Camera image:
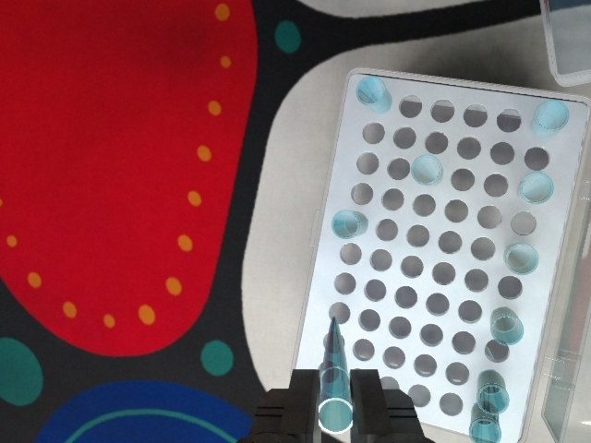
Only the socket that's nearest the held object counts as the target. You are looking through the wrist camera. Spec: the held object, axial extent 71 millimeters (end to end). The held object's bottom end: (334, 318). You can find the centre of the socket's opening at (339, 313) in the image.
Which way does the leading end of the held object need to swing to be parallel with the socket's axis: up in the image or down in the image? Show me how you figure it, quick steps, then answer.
Leading end at (334, 318)
50 mm back along its center line: (335, 378)
If it were straight, that would be at (294, 349)
The difference has a component of 27.0 px down in the image
At about 3.73 px/mm, that's 27.0 / 3.73 = 7.2 mm
Its tail end leans asin(7.2 / 50) = 8° that way, so its leading end points up in the image
Final answer: Down
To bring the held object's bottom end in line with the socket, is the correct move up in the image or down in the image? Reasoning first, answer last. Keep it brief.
Leading end at (334, 318), socket at (339, 313)
Gap along the axis ≈ 0.9 mm
Pushed straight in, it lands at (334, 317)
Its miss has a component of 5.0 px down in the image
Scale that way ≈ 2.87 px/mm
Offset = 5.0 / 2.87 = 1.7 mm
Final answer: Up
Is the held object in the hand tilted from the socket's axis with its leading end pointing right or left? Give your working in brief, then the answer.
Leading end at (334, 318)
50 mm back along its center line: (335, 378)
If it were straight, that would be at (294, 349)
The difference has a component of 39.1 px right
At about 3.65 px/mm, that's 39.1 / 3.65 = 10.7 mm
Its tail end leans asin(10.7 / 50) = 12° that way, so its leading end points left
Final answer: Left
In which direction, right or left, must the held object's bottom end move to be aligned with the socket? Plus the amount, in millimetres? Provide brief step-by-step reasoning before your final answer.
Leading end at (334, 318), socket at (339, 313)
Gap along the axis ≈ 0.9 mm
Pushed straight in, it lands at (334, 317)
Its miss has a component of 4.7 px left
Scale that way ≈ 2.83 px/mm
Offset = 4.7 / 2.83 = 1.7 mm
Final answer: Right, 1.7 mm
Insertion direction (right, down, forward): [0.27, -0.02, 0.96]
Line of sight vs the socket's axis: 15°
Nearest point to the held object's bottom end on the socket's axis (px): (338, 313)
